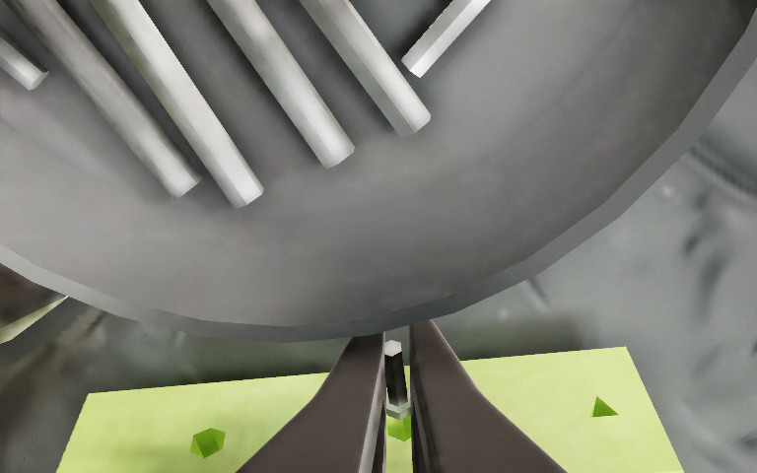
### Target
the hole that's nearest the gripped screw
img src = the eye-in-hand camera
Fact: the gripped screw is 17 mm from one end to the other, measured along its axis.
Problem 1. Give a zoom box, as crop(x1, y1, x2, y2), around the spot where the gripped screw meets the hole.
crop(290, 293, 470, 473)
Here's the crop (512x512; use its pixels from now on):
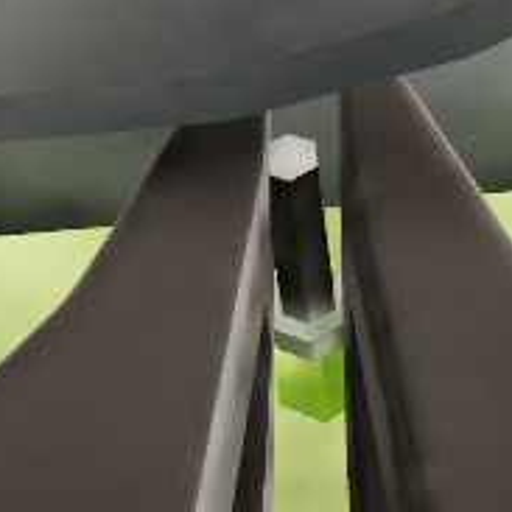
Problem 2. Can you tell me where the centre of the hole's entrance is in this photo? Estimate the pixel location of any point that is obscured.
(321, 379)
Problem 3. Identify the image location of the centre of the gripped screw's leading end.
(312, 329)
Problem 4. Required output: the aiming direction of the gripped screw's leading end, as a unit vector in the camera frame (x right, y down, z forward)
[0.11, 0.79, 0.60]
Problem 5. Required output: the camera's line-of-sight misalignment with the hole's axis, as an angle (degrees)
35°
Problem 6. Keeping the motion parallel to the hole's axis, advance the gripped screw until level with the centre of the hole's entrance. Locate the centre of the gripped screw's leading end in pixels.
(322, 416)
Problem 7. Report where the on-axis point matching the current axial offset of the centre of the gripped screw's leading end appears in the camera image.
(312, 291)
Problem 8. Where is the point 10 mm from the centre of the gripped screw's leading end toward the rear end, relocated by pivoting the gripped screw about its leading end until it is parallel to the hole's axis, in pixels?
(301, 230)
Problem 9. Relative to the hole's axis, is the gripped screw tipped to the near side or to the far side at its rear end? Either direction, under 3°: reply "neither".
neither
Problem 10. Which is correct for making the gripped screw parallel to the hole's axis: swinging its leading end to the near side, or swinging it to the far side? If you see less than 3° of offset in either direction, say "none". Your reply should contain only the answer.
none
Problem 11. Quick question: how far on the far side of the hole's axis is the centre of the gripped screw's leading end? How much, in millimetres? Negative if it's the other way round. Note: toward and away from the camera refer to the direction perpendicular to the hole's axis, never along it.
-3.0
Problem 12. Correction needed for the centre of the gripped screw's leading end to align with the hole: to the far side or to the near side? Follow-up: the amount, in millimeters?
Far side, 3.0 mm
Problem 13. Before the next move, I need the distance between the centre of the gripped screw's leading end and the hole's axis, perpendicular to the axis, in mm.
3.1 mm
